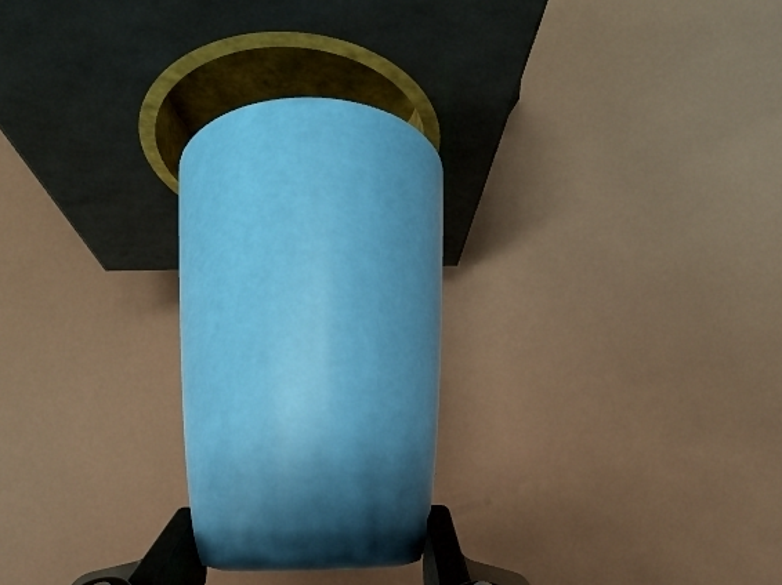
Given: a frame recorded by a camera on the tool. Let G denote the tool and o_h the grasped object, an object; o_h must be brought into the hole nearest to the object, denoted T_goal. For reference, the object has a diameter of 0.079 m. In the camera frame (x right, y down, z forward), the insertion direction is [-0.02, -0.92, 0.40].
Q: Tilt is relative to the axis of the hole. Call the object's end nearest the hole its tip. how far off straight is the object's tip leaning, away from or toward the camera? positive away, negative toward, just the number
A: -4°
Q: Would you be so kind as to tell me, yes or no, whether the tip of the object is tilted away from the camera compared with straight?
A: No
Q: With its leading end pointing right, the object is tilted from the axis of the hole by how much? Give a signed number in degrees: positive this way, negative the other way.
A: 0
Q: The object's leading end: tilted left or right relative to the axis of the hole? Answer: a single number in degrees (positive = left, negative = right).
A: 0
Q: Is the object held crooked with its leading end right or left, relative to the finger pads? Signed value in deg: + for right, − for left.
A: -2
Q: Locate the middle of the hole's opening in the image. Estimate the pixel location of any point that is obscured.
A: (292,153)
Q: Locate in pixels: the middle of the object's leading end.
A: (312,184)
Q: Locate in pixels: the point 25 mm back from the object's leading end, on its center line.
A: (312,257)
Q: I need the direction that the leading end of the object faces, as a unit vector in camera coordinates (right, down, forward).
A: [-0.02, -0.94, 0.34]
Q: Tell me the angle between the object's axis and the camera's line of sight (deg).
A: 57
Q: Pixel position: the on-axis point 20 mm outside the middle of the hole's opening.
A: (291,207)
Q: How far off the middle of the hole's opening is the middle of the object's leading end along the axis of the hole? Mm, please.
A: 11.5 mm
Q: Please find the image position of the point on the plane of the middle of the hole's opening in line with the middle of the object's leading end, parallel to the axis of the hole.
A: (312,153)
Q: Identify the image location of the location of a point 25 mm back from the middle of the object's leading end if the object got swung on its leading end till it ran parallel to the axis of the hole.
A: (312,254)
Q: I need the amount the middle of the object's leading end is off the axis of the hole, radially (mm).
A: 6.3
